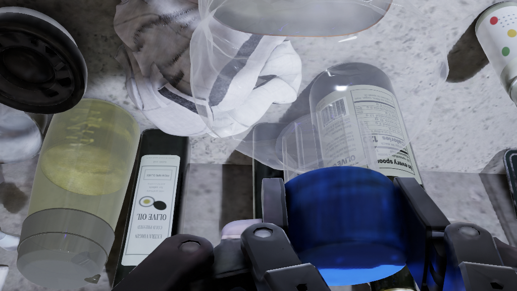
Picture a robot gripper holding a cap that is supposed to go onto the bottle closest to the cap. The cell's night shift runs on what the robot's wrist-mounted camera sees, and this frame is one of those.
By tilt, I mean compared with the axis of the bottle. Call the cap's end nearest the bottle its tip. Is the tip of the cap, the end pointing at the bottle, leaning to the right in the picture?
Yes
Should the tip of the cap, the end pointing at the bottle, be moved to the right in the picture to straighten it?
No
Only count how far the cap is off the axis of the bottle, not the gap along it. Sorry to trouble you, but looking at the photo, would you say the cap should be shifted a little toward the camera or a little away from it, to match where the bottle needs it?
away
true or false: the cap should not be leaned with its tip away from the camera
false
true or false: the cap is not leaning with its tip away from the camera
true
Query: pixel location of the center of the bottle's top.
[332, 187]
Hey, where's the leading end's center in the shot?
[334, 195]
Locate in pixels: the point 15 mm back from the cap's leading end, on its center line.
[339, 234]
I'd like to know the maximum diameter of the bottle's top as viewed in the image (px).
97
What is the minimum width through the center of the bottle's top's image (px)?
55
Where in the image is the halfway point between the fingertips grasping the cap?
[335, 203]
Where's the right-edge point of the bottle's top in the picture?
[381, 180]
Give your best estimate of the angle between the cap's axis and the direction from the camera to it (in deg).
62
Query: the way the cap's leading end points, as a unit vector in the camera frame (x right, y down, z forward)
[-0.01, -0.83, 0.56]
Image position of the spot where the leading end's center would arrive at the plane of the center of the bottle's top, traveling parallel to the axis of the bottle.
[332, 178]
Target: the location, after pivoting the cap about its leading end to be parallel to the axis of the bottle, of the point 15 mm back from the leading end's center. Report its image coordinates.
[340, 231]
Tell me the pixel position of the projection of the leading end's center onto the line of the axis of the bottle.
[334, 203]
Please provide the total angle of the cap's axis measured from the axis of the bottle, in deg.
7
